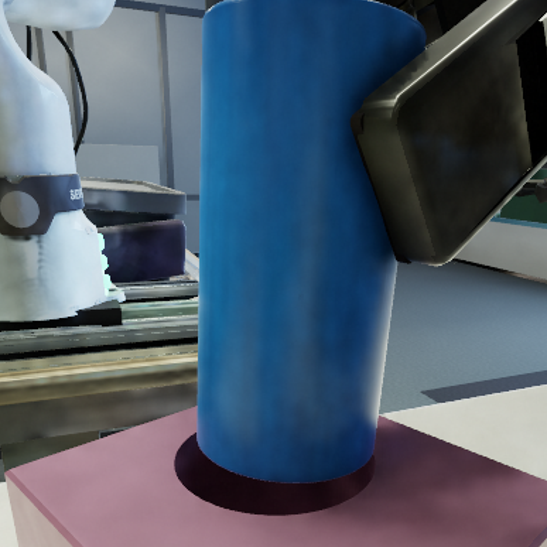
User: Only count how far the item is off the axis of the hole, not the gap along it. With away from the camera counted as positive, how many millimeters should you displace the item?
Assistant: -1.4 mm
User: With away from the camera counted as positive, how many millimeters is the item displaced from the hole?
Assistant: 1.4 mm
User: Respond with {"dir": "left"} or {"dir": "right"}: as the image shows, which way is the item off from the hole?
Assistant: {"dir": "right"}
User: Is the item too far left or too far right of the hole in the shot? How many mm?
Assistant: Right, 1.7 mm
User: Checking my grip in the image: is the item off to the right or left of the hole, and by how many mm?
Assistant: Right, 1.7 mm
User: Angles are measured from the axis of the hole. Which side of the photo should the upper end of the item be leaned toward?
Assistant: The left.
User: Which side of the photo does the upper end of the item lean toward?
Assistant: The right.
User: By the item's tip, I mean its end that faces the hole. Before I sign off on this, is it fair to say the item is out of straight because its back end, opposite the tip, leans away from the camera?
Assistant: Yes
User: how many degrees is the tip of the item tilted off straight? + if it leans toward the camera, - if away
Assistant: +2.6°
